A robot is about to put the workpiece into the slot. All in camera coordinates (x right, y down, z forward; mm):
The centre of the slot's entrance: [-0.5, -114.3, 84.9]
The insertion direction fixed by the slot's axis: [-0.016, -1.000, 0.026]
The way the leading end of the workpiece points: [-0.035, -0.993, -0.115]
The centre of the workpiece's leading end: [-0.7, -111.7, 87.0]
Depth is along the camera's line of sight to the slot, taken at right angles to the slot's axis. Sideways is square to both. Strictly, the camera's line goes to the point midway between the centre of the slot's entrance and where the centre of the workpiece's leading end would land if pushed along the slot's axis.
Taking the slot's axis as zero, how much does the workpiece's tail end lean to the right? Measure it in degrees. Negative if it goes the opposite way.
1

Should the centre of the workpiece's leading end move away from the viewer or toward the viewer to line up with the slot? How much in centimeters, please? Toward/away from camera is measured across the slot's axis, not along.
0.21 cm toward

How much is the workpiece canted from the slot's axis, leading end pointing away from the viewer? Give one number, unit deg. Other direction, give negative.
-8
